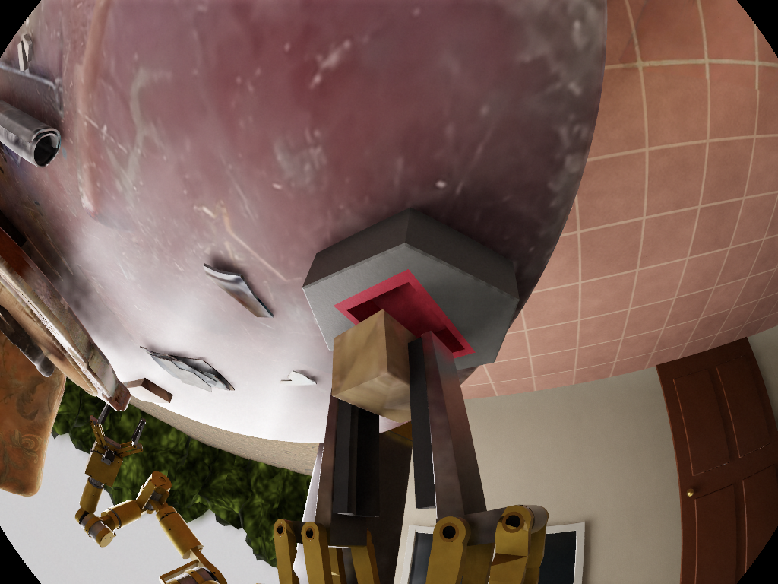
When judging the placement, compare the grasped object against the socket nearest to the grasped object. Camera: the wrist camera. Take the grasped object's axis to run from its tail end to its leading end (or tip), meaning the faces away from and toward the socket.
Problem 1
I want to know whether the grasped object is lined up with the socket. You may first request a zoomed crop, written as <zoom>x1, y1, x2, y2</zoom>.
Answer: <zoom>290, 220, 510, 440</zoom>
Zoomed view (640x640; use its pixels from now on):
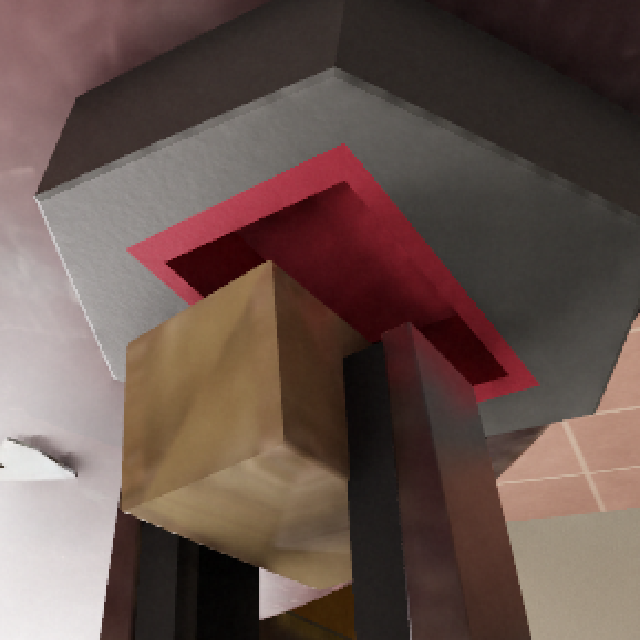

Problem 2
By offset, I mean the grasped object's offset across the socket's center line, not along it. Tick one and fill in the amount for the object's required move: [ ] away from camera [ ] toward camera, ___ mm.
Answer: Toward camera, 4.9 mm

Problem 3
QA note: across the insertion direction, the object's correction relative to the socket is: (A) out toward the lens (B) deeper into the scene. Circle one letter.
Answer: A

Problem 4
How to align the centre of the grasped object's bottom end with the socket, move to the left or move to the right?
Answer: right

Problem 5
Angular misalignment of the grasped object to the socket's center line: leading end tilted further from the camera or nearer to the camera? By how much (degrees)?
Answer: further, 1 degree

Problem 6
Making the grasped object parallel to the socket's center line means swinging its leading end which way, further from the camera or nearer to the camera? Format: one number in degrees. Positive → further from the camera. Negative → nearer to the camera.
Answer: -1

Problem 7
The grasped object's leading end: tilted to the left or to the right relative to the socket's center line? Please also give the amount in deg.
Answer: left, 11 degrees

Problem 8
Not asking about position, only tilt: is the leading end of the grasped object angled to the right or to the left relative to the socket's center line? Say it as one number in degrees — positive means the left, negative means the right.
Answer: 11

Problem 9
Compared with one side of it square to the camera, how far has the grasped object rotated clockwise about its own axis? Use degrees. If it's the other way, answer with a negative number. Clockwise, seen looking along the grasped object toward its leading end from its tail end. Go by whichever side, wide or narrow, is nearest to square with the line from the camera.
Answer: -32
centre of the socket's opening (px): [346, 323]
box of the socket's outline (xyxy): [172, 180, 504, 420]
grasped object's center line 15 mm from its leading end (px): [297, 453]
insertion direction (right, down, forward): [0.14, -0.75, 0.64]
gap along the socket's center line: 7.8 mm
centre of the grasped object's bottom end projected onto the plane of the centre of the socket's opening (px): [297, 332]
